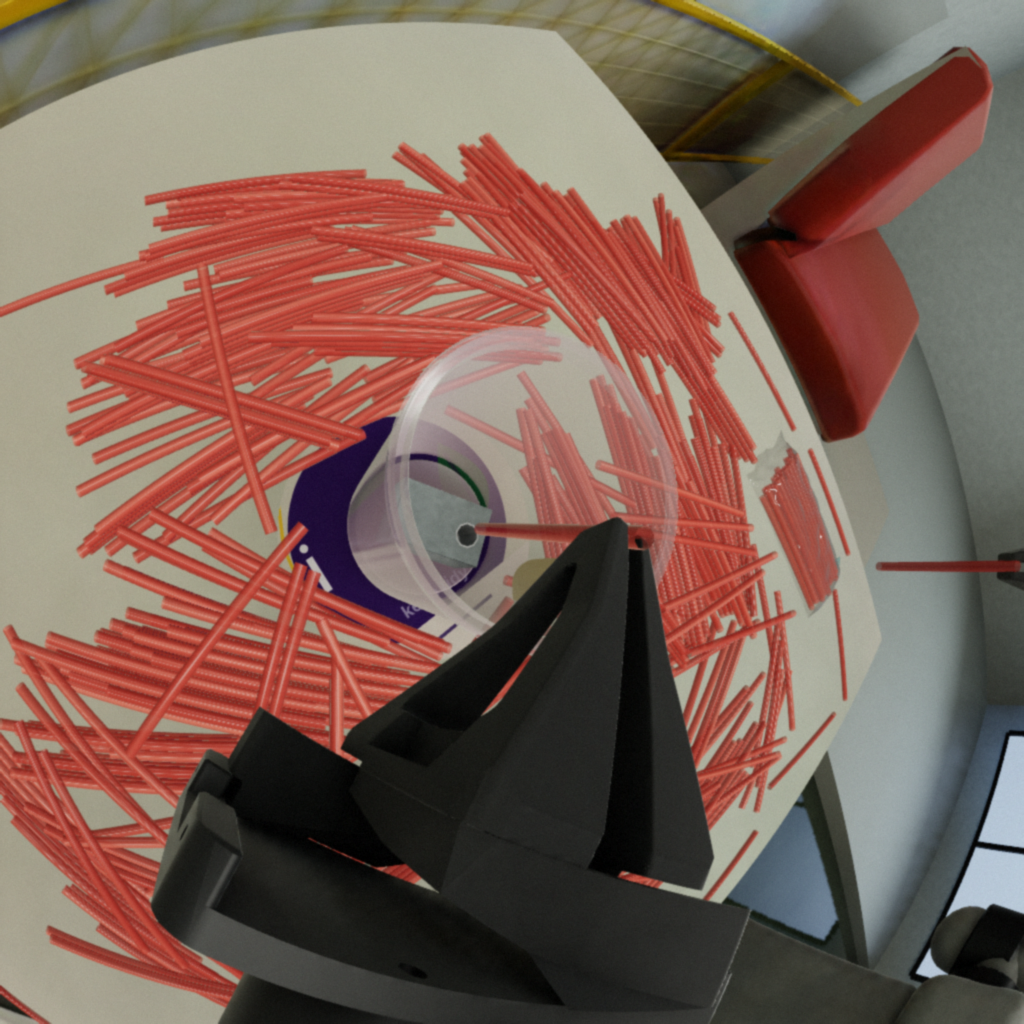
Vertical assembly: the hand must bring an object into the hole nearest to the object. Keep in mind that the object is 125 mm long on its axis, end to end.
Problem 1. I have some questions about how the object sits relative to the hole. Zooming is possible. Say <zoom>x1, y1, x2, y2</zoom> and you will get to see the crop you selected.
<zoom>440, 470, 540, 570</zoom>
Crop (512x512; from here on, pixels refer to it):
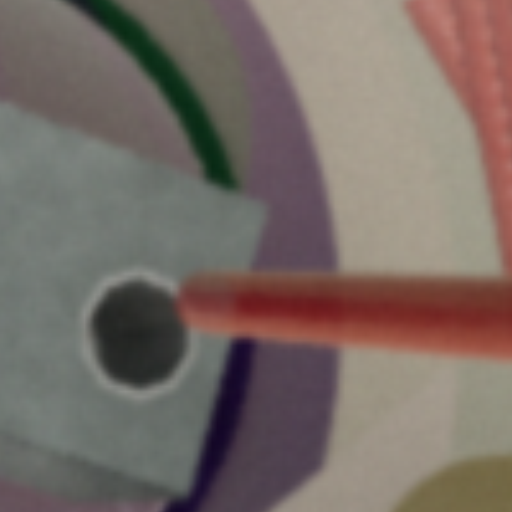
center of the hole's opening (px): (139, 334)
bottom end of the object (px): (205, 301)
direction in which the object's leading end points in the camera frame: [-0.36, 0.01, 0.93]
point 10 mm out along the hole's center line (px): (183, 324)
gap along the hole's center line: 1.8 mm
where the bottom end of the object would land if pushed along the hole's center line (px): (197, 303)
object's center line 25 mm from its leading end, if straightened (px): (329, 272)

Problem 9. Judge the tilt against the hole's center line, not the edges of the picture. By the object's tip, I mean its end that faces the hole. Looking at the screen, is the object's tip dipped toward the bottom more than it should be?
No

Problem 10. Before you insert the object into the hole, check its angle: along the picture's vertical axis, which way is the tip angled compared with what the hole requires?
Up

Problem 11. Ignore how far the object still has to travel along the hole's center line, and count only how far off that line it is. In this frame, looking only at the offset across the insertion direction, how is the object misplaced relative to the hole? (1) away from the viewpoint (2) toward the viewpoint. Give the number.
1

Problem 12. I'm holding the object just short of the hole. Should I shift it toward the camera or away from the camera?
I should shift it toward the camera.

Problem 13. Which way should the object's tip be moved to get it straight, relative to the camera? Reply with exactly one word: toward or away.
toward

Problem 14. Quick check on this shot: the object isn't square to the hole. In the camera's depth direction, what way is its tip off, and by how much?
Away from the camera, 8°
